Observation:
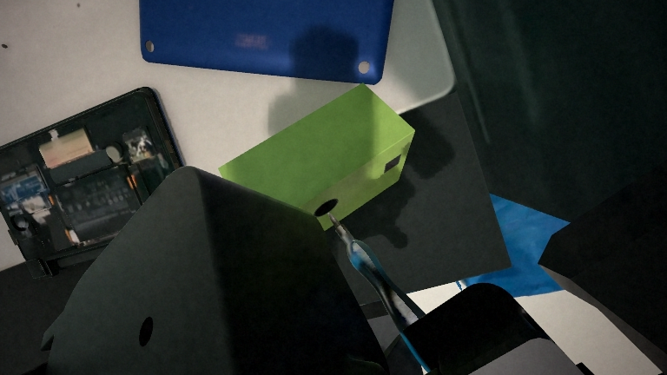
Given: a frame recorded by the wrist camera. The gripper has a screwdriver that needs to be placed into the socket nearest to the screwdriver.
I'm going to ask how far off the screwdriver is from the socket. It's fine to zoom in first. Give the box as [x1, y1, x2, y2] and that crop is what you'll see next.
[290, 180, 400, 290]
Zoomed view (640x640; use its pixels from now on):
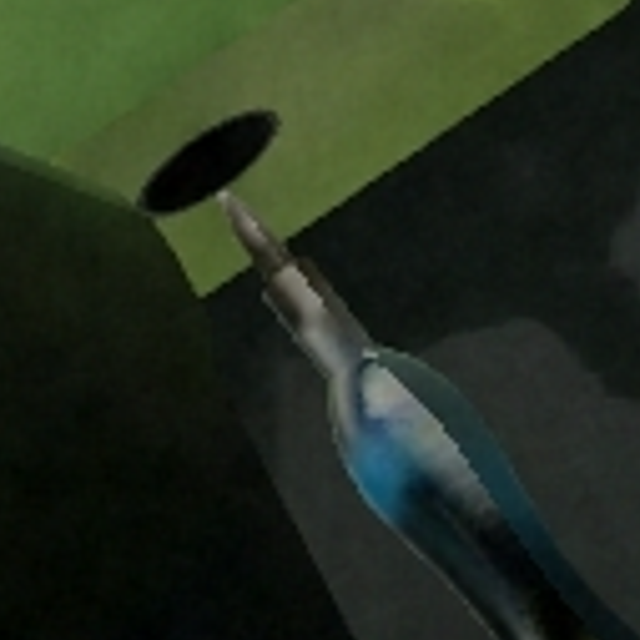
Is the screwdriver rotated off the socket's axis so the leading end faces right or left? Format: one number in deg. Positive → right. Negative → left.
-2
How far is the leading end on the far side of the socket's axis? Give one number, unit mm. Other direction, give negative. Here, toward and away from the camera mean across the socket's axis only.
-2.0
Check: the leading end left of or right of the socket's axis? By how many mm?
left, 0.6 mm
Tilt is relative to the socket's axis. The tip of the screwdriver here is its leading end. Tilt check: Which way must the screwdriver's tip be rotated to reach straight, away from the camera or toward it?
The tip must be rotated 5° away from the camera.
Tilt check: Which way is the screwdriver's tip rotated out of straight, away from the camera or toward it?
The tip is rotated 5° toward the camera.
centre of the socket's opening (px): (209, 165)
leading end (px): (221, 192)
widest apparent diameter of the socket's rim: 153 px
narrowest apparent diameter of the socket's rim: 53 px
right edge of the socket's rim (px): (271, 121)
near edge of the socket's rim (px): (193, 142)
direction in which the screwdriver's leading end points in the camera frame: [-0.59, -0.74, 0.31]
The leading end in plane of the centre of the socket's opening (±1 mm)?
no
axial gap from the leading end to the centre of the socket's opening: 4.1 mm
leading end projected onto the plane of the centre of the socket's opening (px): (201, 163)
